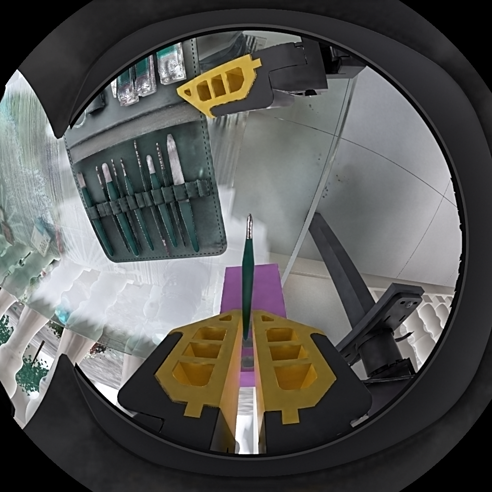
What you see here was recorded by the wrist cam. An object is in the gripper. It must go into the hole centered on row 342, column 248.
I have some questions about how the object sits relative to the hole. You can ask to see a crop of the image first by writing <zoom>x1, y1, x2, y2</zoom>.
<zoom>190, 280, 290, 380</zoom>
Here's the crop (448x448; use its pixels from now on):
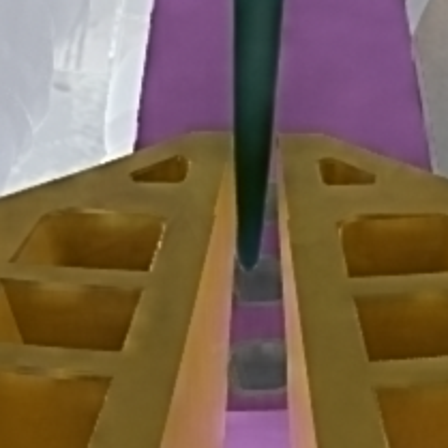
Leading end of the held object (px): (247, 267)
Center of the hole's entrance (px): (261, 279)
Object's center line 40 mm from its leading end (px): (257, 40)
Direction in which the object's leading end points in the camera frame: [-0.03, 0.86, 0.50]
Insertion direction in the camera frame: [0.10, 0.82, 0.56]
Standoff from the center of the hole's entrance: 16.0 mm
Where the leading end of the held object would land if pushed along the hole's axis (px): (259, 319)
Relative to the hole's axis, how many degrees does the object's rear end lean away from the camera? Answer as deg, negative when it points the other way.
3
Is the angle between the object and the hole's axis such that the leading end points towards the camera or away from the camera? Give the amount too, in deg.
Towards, 3 degrees
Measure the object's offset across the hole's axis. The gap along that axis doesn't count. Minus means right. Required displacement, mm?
-1.5 mm
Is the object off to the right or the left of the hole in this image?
The left
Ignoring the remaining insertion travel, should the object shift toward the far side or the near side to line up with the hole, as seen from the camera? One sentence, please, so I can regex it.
It should shift toward the far side.
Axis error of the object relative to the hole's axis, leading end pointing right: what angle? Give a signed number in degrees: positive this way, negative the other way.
-8
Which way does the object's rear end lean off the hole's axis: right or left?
Right
